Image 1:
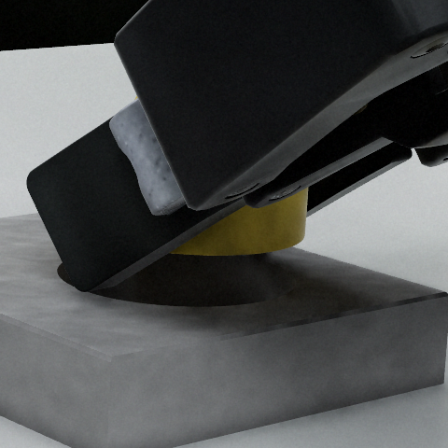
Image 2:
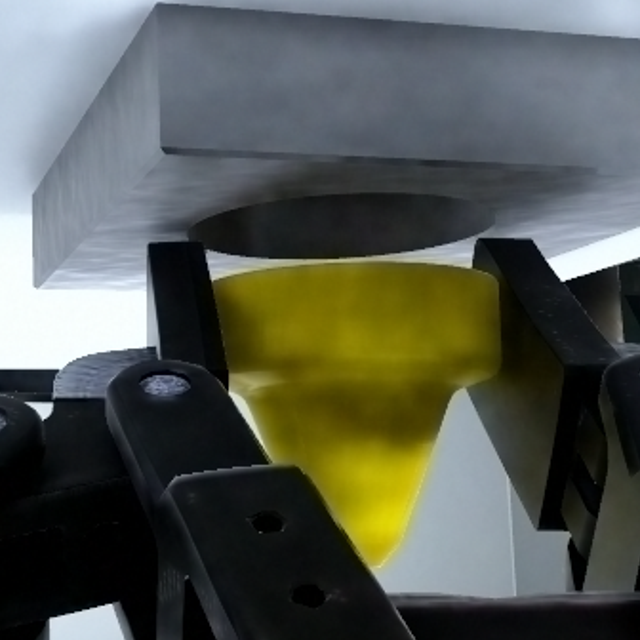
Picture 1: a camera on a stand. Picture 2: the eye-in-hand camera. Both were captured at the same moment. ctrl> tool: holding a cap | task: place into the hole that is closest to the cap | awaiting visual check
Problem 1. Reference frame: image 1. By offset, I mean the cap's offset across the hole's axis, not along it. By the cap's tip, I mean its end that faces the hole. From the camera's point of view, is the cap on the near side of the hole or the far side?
The near side.

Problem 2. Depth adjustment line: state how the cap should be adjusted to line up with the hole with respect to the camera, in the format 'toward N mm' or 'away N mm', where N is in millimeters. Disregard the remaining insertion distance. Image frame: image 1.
away 1 mm

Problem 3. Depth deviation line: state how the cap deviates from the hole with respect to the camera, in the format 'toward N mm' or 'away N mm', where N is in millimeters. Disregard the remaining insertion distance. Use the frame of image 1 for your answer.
toward 1 mm

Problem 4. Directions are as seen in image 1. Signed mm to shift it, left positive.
2 mm

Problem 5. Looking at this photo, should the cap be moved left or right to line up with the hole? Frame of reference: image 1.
It should be moved left.

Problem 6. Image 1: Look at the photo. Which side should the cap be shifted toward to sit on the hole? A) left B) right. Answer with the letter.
A
